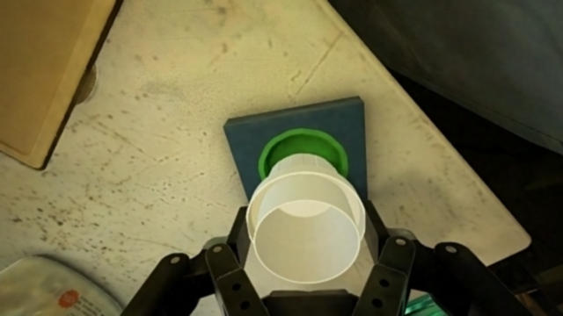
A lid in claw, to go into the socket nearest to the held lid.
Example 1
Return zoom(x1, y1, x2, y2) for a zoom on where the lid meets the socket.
zoom(190, 60, 430, 300)
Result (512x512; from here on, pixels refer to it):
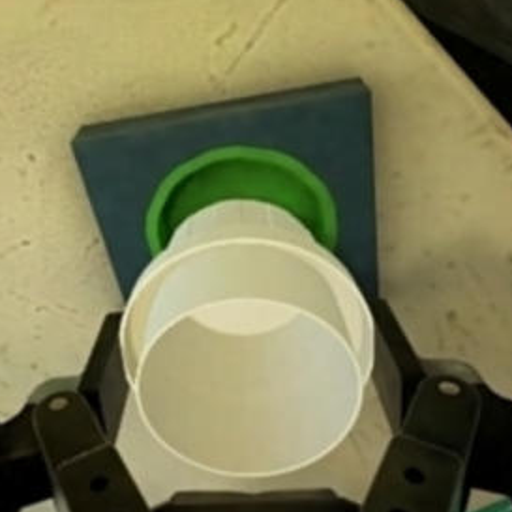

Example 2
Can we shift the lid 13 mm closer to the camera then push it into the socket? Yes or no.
No. Swing the lid's rear end 7 degrees farther from the camera, pivoting on its leading end. Then make that move, and push it straight in.

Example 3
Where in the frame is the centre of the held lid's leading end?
[241, 270]

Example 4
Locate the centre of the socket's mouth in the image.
[240, 234]

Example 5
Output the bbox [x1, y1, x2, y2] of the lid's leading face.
[163, 198, 319, 334]

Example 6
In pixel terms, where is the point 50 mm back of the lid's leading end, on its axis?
[245, 357]

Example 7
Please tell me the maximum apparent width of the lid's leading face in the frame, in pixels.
157 px

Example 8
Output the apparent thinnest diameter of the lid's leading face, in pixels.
135 px

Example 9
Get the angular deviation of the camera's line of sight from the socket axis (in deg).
32 degrees

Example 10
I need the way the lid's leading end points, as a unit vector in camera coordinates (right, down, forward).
[0.06, -0.38, 0.92]

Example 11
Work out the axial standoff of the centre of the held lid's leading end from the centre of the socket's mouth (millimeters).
5 mm

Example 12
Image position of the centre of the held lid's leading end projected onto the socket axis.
[240, 241]
